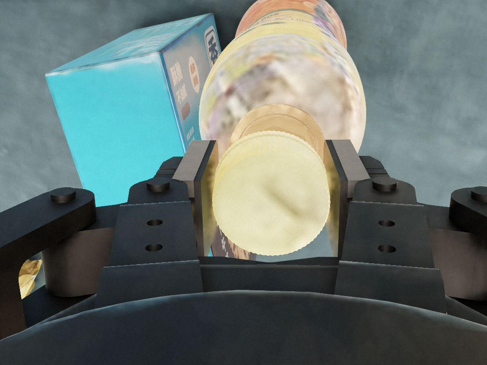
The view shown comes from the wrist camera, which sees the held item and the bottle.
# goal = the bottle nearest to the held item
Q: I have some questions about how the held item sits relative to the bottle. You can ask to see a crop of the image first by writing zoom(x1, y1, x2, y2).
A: zoom(170, 80, 350, 260)
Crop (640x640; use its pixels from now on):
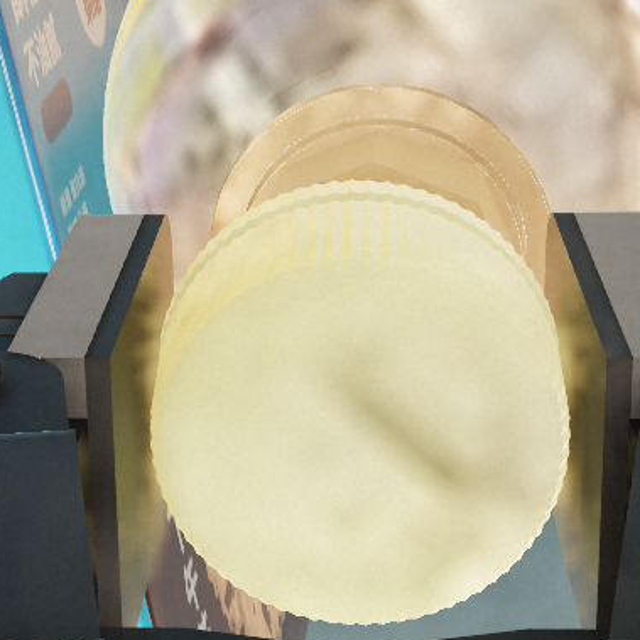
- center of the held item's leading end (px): (358, 368)
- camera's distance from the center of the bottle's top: 18.0 cm
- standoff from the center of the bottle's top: 21.9 mm
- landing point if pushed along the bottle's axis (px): (377, 271)
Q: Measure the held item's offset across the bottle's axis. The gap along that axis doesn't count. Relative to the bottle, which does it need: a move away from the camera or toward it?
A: away
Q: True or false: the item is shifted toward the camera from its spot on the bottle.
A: True
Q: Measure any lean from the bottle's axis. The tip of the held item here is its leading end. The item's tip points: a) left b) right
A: a
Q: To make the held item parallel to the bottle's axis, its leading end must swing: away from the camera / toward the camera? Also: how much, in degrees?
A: 1° away
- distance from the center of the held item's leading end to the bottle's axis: 2.7 mm
